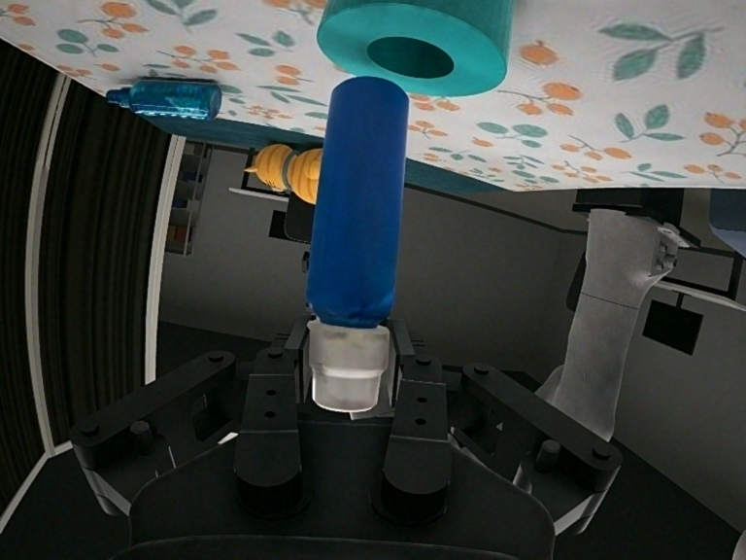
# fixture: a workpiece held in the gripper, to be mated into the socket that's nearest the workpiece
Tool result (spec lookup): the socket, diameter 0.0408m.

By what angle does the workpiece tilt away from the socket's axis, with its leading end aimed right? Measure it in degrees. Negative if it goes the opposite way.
-6
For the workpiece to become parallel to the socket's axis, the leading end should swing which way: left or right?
Right
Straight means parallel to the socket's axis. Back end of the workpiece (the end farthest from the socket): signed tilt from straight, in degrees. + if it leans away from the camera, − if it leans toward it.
-10°
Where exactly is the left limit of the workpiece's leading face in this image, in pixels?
(333, 91)
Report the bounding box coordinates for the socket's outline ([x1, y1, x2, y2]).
[366, 36, 454, 78]
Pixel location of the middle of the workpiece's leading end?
(370, 94)
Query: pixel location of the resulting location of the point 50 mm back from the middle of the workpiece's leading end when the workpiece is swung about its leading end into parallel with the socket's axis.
(346, 200)
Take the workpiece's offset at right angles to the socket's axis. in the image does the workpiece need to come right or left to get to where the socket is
right
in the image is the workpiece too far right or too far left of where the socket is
too far left
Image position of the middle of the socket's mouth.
(410, 59)
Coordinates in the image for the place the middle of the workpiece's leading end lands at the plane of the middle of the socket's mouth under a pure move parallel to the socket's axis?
(380, 53)
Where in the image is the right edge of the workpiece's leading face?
(407, 99)
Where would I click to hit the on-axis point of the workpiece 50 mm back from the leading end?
(359, 199)
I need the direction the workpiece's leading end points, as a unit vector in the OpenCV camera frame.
[0.09, -1.00, 0.03]
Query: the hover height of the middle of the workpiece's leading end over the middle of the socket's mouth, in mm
22.3 mm
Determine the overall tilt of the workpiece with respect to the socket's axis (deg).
12°
